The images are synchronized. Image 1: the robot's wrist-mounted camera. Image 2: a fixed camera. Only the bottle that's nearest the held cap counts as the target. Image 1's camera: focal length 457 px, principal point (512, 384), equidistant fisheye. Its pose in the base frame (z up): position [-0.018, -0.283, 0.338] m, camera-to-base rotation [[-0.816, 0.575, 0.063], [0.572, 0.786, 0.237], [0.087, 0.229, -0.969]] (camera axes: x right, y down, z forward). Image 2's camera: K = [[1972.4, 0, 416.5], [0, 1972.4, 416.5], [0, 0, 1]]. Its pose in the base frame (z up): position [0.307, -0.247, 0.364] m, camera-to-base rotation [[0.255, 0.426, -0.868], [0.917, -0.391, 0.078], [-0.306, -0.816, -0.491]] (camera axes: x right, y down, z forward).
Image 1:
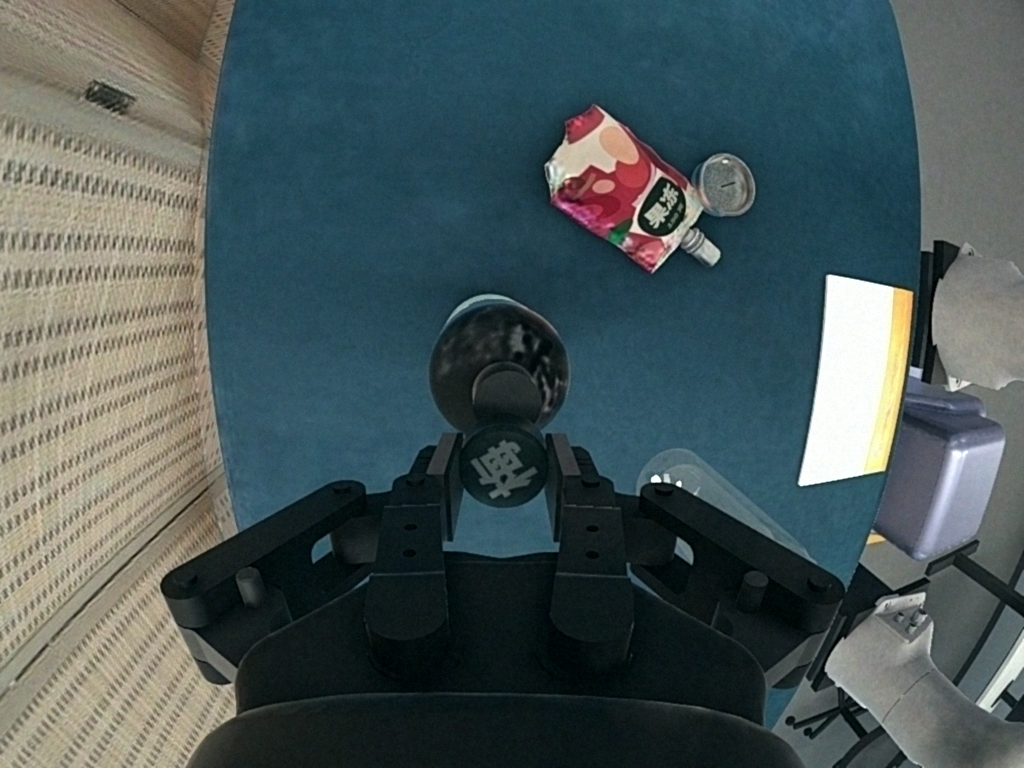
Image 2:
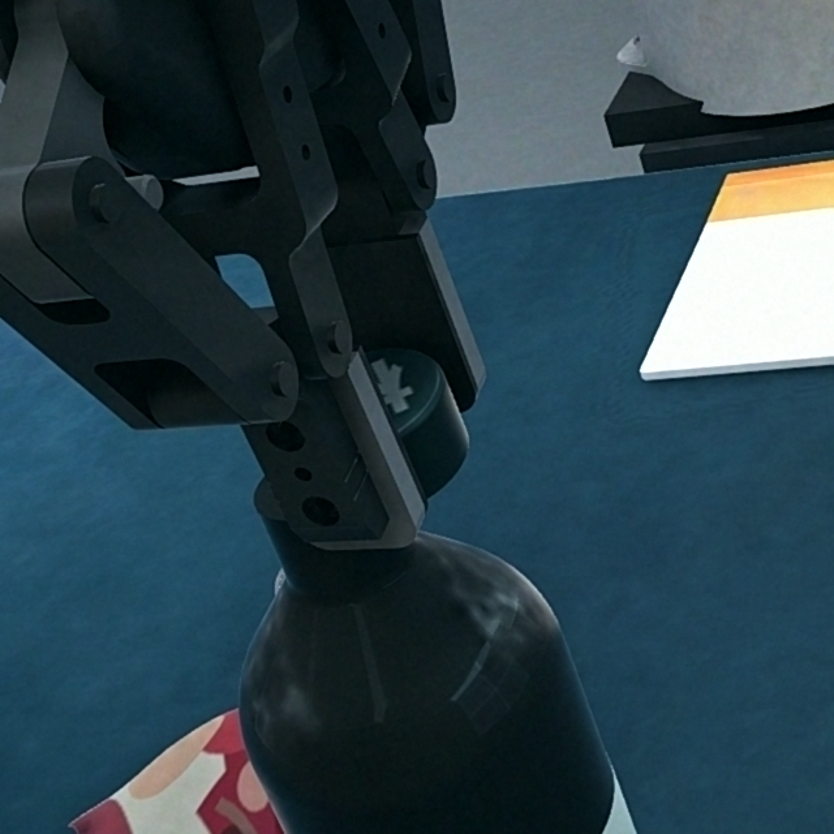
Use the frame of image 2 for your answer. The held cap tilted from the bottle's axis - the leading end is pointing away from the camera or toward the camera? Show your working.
If it were straight, the held cap would be seen about 60° from end-on
It's seen about 55° from end-on
Its tail end leans 60 - 55 = 5° toward the camera, so its leading end points away from the camera
Answer: away
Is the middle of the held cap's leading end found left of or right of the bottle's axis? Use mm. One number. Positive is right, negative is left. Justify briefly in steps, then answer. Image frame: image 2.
Leading end at (388, 463), bottle at (315, 479)
Gap along the axis ≈ 3.3 mm
Pushed straight on, it lands at (394, 478)
Its miss has a component of 73.5 px right
Scale that way ≈ 5.6 px/mm
Offset = 73.5 / 5.6 = 13.1 mm
Answer: 13.1
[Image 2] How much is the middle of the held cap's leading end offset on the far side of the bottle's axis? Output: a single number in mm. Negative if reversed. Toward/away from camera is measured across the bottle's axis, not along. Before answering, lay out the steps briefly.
Image 2: leading end at (388, 463), bottle at (315, 479)
Image 1: leading end at (504, 452), bottle at (507, 404)
Let g be the gap along the axis, d the offset away from image 2's camera, and s the offset to the right in image 2
s ≈ 13.1 mm
In image 2 it looks -2.3 mm out along the axis: 0.87 g + 0.5 d - 0.01 s = -2.3
In image 1 it looks -5.7 mm across the axis (right is positive): 0.95 d + 0.3 s = -5.7
Solving: g = 3.3 mm, d = -10.1 mm
Answer: -10.1
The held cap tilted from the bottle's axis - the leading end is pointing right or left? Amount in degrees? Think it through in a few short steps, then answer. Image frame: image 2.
Leading end at (388, 463)
10 mm back along its center line: (370, 420)
If it were straight, that would be at (370, 417)
The difference has a component of 1.8 px left
At about 5.78 px/mm, that's 1.8 / 5.78 = 0.3 mm
Its tail end leans asin(0.3 / 10) = 2° that way, so its leading end points right
Answer: right, 2 degrees
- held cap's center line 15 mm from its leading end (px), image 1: (503, 470)
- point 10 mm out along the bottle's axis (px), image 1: (509, 413)
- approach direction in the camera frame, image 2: [0.31, 0.82, 0.49]
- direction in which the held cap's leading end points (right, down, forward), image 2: [0.32, 0.77, 0.56]
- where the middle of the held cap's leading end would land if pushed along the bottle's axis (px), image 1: (503, 449)
